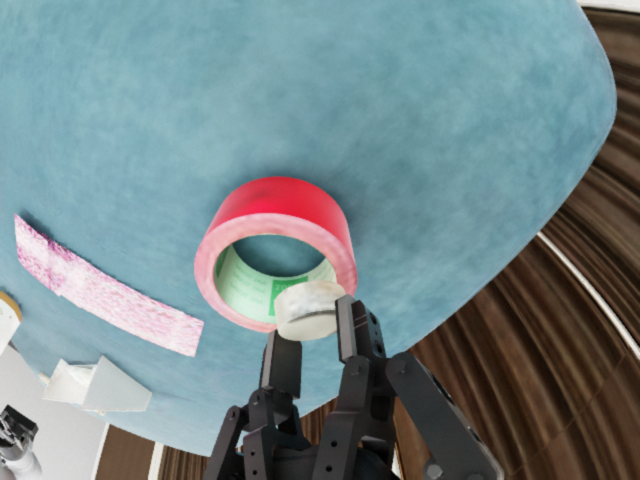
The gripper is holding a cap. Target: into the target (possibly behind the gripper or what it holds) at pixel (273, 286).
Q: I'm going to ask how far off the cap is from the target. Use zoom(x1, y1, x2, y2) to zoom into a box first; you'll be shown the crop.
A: zoom(170, 150, 460, 440)
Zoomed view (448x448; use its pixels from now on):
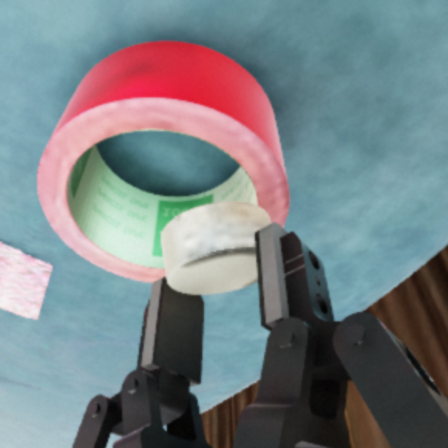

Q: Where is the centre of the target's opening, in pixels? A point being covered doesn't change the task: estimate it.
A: (160, 210)

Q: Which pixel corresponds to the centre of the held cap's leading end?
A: (215, 229)

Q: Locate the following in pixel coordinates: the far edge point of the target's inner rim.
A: (160, 269)

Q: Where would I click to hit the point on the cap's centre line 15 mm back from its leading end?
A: (223, 266)

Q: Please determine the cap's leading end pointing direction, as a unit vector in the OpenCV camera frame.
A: [-0.20, -0.76, 0.62]

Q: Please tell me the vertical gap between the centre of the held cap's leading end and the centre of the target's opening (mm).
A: 10.1 mm

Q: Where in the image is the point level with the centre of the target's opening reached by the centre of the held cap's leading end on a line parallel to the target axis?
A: (215, 210)

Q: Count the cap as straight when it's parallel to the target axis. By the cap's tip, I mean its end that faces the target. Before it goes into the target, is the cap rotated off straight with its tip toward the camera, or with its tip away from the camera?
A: It's rotated with its tip toward the camera.

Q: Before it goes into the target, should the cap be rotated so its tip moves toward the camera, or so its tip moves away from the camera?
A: It should be rotated so its tip moves away from the camera.

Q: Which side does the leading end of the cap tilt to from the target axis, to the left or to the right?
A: left

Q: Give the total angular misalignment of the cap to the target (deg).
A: 18.3°

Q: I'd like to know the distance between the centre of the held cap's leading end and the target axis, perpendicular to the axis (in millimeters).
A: 21.2 mm
